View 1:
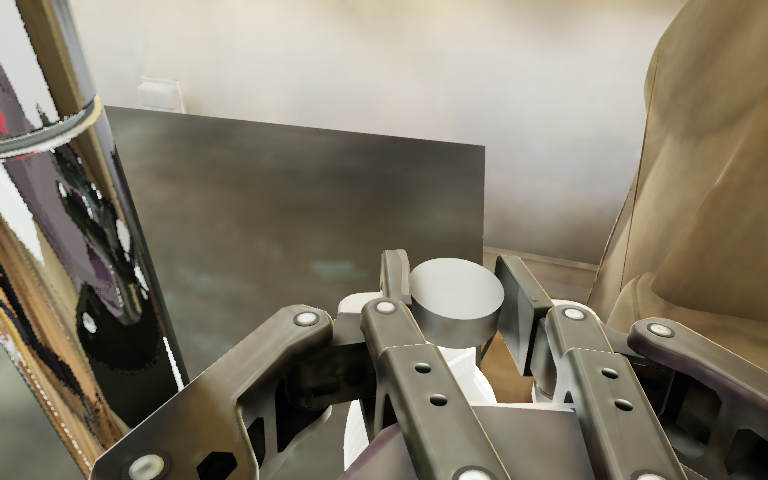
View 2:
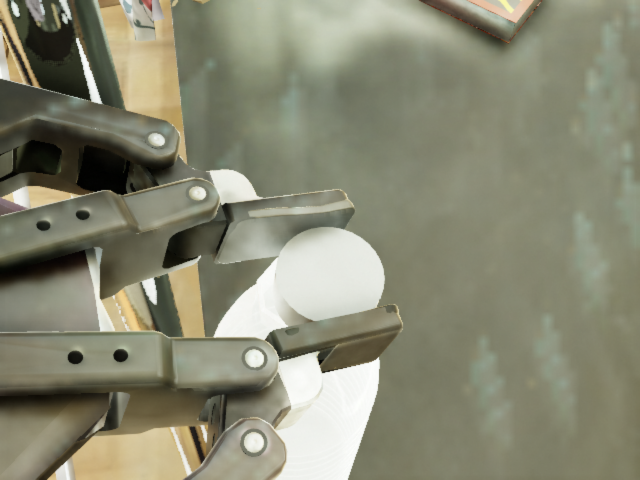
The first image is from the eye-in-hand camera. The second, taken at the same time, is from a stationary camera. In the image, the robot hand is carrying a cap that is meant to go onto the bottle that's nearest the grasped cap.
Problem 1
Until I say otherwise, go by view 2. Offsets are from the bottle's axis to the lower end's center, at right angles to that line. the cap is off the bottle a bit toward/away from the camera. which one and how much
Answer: toward, 1.5 mm
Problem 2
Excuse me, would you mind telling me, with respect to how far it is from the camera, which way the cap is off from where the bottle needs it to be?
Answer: Too near the camera
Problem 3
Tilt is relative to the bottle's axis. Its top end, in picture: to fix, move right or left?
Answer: left
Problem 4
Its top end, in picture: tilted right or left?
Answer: right
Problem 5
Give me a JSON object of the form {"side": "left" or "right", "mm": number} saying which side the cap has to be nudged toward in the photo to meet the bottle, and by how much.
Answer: {"side": "left", "mm": 7.5}
